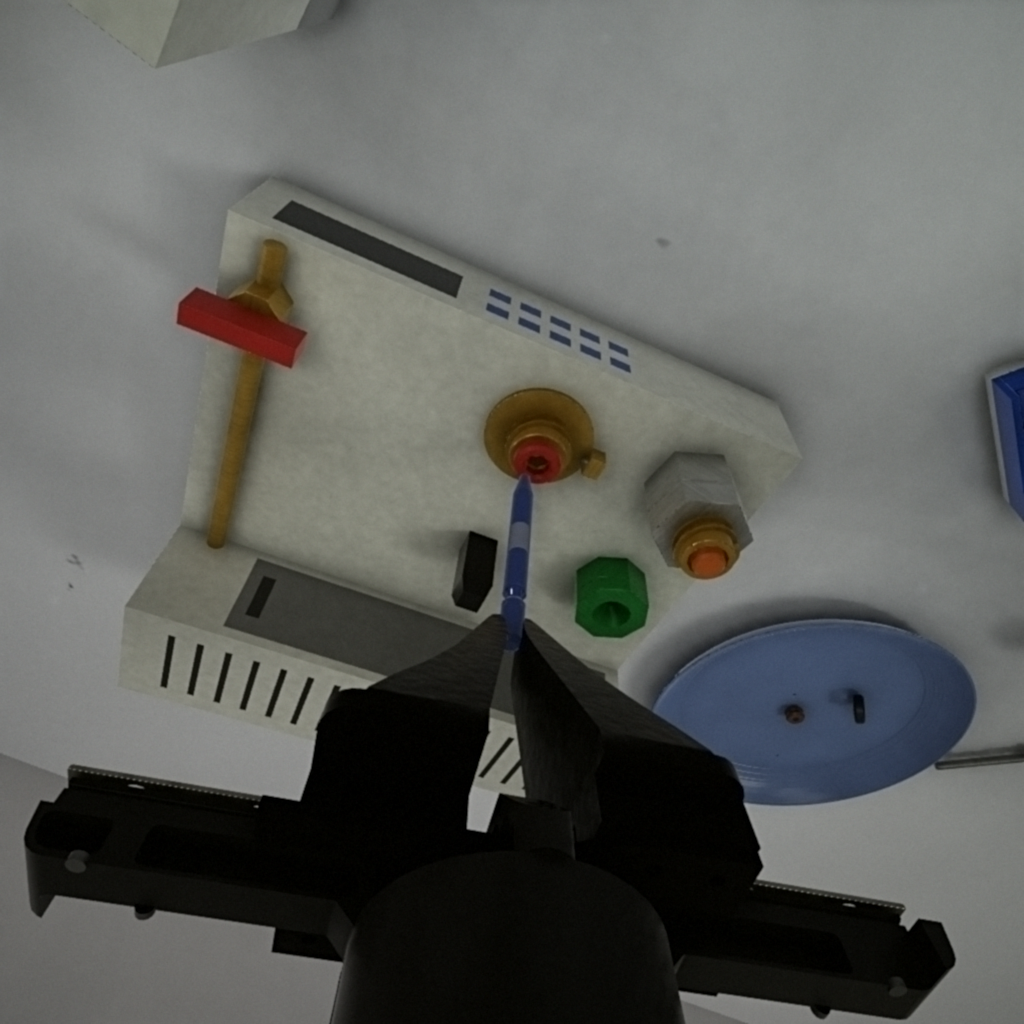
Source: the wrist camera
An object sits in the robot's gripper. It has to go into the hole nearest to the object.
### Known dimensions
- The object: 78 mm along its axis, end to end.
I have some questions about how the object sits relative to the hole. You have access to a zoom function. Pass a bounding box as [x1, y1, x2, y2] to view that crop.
[480, 430, 590, 540]
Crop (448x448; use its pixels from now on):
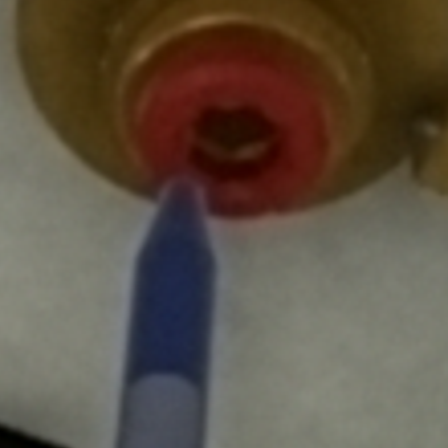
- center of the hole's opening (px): [232, 151]
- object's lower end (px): [182, 190]
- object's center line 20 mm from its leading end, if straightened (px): [171, 326]
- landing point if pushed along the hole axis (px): [184, 176]
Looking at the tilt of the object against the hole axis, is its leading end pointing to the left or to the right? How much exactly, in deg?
0°
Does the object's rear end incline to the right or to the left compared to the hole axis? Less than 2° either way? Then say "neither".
neither
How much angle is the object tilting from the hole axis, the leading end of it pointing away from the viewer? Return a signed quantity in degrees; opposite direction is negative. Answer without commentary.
-4
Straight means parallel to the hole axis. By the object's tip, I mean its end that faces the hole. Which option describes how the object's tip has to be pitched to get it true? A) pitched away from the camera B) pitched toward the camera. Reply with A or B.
A
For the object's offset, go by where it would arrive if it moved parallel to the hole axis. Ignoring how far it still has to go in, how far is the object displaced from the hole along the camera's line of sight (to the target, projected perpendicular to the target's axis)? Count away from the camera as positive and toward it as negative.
+3 mm
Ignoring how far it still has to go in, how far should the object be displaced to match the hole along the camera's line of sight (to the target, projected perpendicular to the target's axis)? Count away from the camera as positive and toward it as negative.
-3 mm
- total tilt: 4°
